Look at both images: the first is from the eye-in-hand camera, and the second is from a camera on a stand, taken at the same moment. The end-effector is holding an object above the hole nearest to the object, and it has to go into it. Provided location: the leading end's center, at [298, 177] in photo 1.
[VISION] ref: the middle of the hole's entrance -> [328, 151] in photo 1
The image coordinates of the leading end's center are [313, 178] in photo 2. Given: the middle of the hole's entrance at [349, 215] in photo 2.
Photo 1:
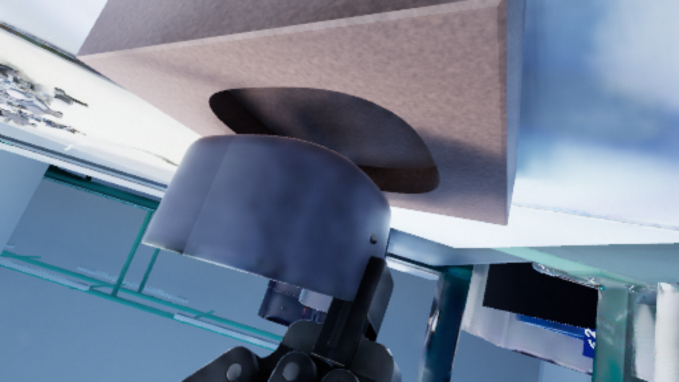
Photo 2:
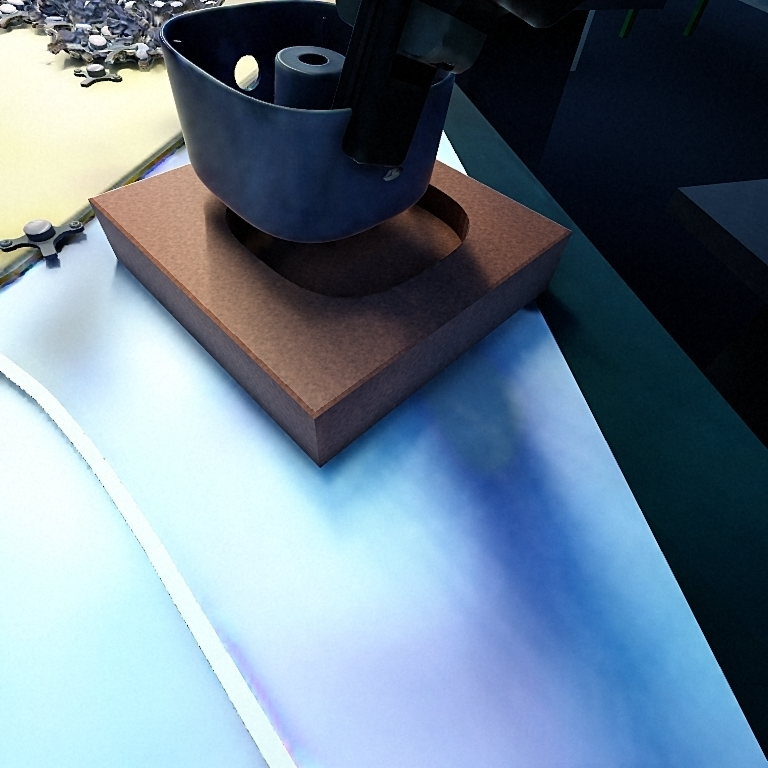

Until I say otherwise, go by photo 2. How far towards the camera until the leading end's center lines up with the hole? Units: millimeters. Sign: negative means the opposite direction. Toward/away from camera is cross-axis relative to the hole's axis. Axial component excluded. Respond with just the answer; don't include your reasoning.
8

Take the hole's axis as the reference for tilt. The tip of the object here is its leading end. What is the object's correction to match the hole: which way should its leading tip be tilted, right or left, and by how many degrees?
Right, 3.6 degrees

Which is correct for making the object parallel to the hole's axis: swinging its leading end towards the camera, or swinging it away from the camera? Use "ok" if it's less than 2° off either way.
ok

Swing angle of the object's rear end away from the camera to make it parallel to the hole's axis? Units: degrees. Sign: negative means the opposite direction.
0.9

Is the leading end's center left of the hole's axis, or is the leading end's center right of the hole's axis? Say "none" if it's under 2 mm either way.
left

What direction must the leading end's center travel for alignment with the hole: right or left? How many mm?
right, 14 mm

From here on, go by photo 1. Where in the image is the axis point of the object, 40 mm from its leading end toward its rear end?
[268, 268]

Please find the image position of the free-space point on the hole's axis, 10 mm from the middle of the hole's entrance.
[320, 174]

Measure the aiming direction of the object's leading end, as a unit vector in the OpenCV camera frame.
[0.26, -0.92, 0.30]

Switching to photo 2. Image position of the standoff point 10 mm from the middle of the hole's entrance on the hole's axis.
[349, 191]

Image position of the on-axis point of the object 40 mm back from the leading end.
[313, 59]

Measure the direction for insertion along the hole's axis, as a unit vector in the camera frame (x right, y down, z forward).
[-0.06, 0.61, 0.79]

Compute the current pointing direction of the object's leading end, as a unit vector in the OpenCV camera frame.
[-0.12, 0.60, 0.79]

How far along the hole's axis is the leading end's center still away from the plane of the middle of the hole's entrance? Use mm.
11 mm

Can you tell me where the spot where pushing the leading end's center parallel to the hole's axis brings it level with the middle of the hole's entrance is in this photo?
[315, 203]

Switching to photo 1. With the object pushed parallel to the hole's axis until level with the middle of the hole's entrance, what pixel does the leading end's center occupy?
[305, 154]
